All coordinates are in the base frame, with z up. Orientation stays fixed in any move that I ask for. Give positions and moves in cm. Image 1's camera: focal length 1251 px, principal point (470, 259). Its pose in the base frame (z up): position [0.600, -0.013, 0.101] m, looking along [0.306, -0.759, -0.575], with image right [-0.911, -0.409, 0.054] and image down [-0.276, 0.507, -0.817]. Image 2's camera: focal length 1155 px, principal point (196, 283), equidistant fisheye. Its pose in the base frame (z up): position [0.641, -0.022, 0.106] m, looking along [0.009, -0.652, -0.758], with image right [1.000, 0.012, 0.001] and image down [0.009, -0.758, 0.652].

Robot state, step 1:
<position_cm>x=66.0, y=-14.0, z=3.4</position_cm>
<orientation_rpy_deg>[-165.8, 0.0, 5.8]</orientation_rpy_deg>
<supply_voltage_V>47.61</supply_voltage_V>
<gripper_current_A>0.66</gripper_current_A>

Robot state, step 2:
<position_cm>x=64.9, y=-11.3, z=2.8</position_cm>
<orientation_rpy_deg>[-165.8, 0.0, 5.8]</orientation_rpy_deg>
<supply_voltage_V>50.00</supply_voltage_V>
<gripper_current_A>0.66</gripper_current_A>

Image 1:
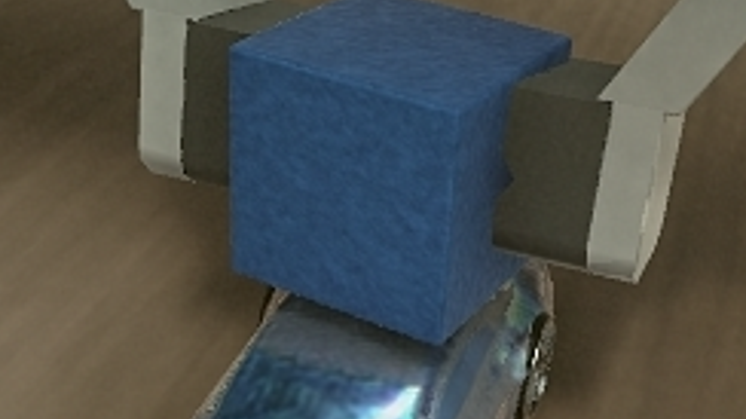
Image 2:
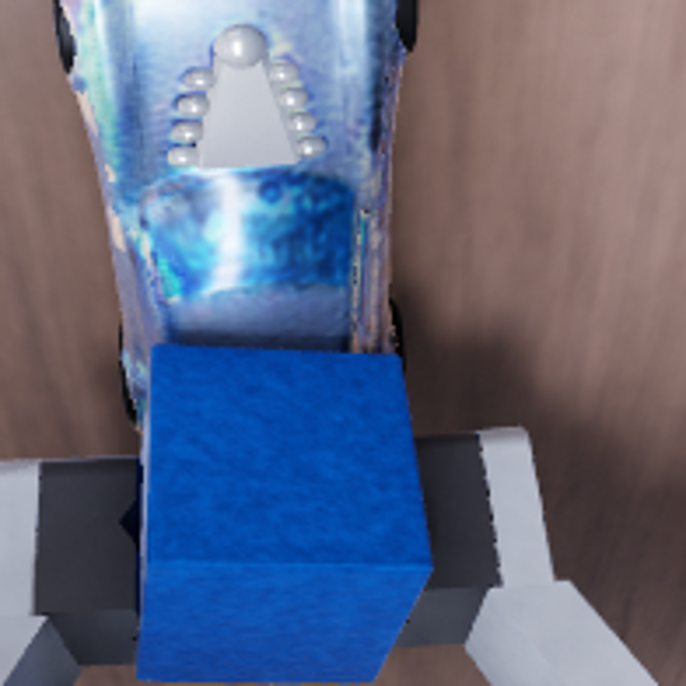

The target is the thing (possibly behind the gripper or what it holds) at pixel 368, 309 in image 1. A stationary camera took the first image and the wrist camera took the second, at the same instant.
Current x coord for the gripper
64.9 cm
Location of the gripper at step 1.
x=66.0, y=-14.0, z=3.4
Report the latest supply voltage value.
50.00 V
